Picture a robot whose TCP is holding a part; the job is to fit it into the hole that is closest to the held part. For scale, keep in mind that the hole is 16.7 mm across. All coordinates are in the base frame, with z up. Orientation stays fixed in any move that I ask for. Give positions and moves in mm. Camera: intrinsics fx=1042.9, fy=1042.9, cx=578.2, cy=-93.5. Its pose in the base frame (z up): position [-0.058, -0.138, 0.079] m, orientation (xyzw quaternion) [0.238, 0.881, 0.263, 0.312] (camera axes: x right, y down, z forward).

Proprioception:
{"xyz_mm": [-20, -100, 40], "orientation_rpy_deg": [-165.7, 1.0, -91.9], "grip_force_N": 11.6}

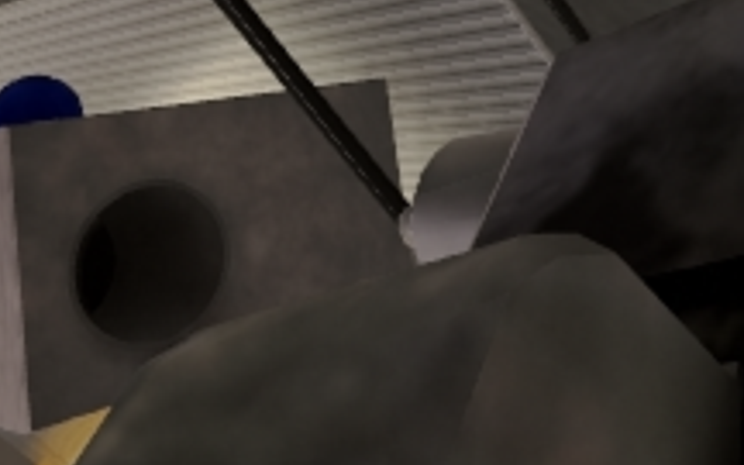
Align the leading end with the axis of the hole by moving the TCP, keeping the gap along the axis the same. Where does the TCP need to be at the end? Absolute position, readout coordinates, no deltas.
[-20, -98, 41]
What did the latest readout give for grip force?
11.6 N
